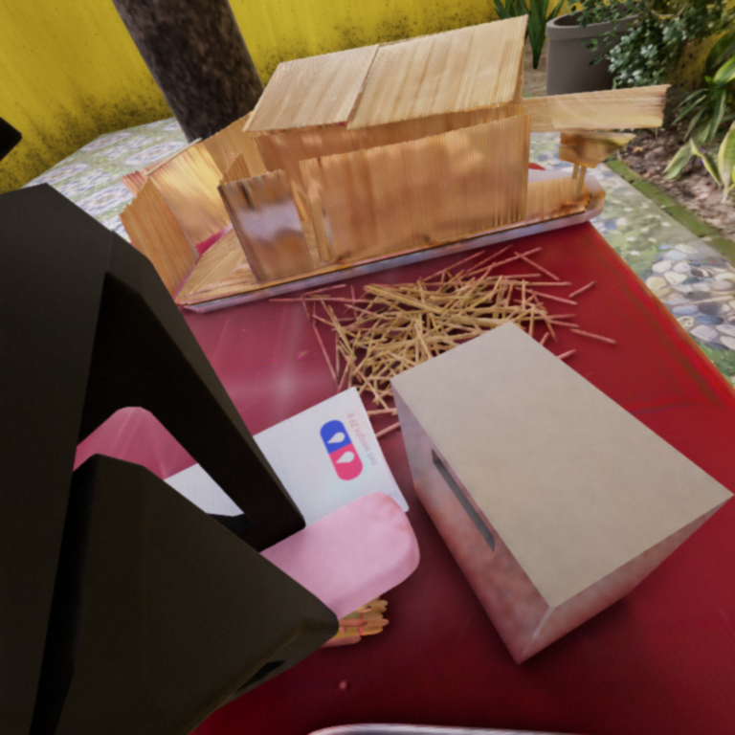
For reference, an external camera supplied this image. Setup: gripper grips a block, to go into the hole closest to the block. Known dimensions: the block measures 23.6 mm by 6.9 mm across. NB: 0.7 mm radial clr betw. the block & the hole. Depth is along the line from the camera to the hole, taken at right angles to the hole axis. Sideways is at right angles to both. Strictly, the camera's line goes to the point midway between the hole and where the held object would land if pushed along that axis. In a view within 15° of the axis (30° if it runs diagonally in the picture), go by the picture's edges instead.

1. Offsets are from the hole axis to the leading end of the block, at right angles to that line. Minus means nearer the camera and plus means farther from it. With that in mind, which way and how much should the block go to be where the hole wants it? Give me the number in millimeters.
-14 mm

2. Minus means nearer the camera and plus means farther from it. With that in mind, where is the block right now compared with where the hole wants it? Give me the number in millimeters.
+14 mm

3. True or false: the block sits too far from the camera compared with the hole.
True
